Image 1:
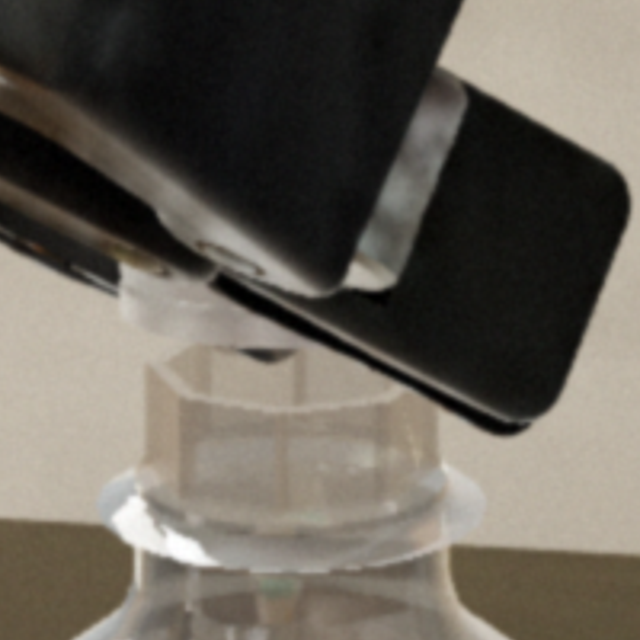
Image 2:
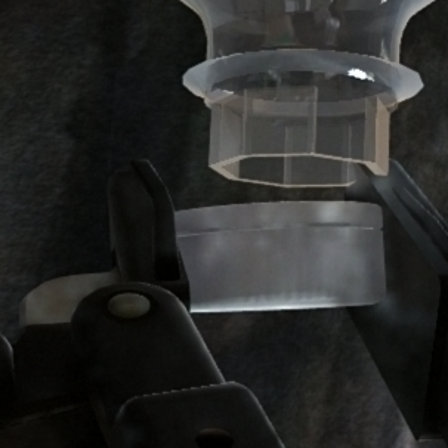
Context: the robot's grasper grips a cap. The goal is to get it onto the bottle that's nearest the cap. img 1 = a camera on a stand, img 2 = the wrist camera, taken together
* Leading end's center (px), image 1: [300, 311]
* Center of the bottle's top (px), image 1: [290, 364]
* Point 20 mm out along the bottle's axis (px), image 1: [290, 126]
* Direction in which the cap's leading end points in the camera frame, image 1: [0.02, 0.98, 0.17]
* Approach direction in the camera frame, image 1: [0.00, 0.96, 0.29]
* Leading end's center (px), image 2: [267, 213]
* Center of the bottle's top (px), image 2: [298, 171]
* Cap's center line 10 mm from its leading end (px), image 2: [271, 291]
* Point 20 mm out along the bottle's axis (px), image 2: [293, 324]
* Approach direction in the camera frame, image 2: [0.06, -0.98, 0.16]
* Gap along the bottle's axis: 6.2 mm
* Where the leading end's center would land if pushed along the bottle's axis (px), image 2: [269, 165]
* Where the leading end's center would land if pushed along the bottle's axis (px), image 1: [301, 385]
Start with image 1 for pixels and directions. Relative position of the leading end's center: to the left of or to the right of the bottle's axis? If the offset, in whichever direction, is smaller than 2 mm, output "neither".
neither
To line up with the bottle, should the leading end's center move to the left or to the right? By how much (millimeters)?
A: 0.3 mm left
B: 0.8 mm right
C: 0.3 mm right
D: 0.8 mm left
D
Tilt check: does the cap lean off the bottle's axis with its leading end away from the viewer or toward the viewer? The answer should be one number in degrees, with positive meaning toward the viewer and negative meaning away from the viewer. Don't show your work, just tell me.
+7
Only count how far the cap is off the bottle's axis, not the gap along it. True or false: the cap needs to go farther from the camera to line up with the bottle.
True
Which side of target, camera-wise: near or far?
Near.
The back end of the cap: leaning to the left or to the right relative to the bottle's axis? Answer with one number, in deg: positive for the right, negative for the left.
-1
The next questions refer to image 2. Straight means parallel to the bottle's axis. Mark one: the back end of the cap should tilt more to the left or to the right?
left
